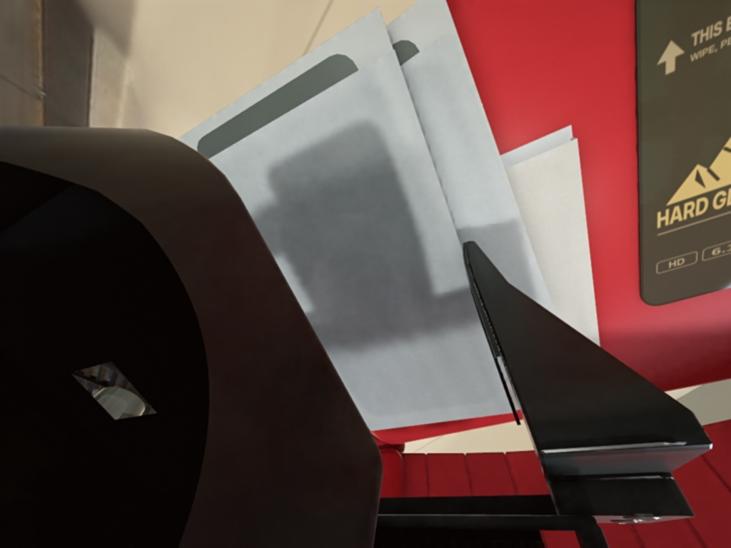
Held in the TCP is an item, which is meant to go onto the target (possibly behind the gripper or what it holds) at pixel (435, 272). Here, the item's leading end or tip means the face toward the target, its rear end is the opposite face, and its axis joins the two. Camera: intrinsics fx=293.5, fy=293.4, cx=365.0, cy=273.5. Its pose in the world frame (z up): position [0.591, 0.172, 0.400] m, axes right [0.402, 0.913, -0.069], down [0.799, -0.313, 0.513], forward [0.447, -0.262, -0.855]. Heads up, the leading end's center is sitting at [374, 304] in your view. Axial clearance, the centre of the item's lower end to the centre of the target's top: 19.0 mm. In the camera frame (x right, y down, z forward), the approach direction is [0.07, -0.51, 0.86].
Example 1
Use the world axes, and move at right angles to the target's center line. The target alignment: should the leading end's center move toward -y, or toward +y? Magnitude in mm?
29 mm +y
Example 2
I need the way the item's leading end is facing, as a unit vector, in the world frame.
[0.00, 0.07, -1.00]
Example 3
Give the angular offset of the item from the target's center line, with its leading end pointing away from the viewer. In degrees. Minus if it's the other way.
-1
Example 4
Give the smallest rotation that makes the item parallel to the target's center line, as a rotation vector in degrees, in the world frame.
[-4, 0, 0]
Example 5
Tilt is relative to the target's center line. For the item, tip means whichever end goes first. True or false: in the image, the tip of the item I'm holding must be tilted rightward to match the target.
False
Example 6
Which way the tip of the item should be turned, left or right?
It should be turned to the left.
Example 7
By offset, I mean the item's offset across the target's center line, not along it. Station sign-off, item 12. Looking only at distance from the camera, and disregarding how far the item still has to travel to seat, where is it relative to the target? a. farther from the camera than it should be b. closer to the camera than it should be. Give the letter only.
a
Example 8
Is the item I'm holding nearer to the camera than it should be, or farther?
It's farther than it should be.
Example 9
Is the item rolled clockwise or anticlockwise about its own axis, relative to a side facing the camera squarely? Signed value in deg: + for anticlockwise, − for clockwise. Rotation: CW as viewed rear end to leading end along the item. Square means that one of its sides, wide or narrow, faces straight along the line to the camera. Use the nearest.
32
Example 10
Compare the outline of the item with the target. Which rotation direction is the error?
Clockwise
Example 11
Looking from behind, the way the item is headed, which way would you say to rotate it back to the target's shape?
Counterclockwise.
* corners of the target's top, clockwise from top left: [246, 154], [443, 4], [574, 358], [432, 401]
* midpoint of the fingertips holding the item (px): [369, 284]
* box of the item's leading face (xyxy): [164, 6, 516, 429]
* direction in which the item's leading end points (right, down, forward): [0.14, -0.53, 0.84]
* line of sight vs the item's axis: 39°
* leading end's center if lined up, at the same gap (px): [442, 295]
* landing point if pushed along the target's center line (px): [375, 281]
